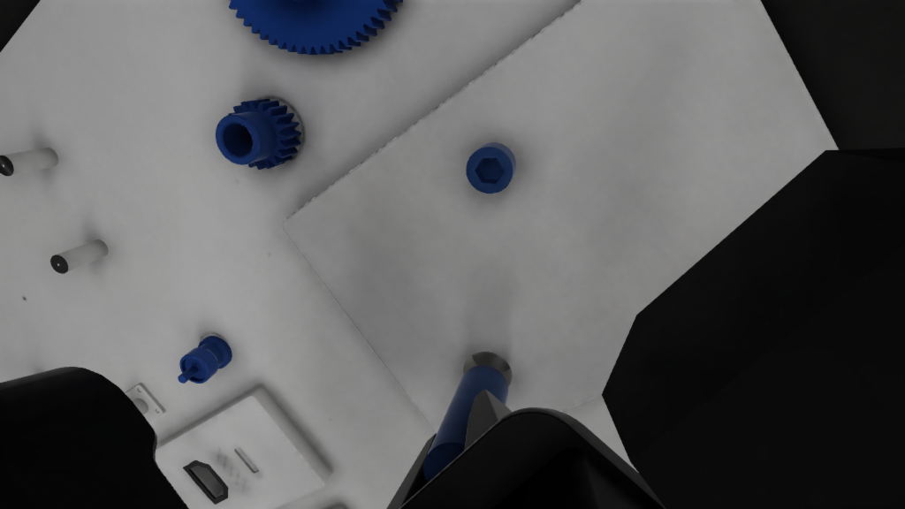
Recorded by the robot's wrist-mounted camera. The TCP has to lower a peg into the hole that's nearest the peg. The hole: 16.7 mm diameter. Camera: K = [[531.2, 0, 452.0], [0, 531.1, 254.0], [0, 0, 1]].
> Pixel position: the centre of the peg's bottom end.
(484, 387)
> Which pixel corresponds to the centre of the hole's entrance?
(487, 373)
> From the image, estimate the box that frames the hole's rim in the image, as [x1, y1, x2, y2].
[463, 352, 511, 394]
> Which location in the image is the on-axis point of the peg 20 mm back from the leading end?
(474, 415)
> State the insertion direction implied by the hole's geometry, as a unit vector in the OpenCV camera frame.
[0.23, -0.34, 0.91]
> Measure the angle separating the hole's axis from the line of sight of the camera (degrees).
34.2
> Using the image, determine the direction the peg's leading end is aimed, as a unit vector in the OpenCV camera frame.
[0.20, -0.17, 0.96]
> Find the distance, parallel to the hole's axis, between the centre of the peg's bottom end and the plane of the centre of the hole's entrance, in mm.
8 mm
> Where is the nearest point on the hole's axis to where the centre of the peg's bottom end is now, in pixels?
(483, 386)
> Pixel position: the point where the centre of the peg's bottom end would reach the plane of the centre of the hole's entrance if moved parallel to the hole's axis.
(488, 374)
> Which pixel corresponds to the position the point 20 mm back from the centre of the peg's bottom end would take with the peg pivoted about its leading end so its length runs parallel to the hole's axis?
(472, 426)
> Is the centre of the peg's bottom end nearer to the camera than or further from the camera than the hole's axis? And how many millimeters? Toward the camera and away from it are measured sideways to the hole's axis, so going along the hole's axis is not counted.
0 mm
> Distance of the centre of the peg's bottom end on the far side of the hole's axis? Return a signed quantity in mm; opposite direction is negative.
0
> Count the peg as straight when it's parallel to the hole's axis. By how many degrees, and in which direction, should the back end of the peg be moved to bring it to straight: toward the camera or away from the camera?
10.2°, away from the camera
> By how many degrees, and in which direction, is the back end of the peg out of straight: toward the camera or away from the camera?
10.2°, toward the camera
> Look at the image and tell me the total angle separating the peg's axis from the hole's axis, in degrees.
10.2
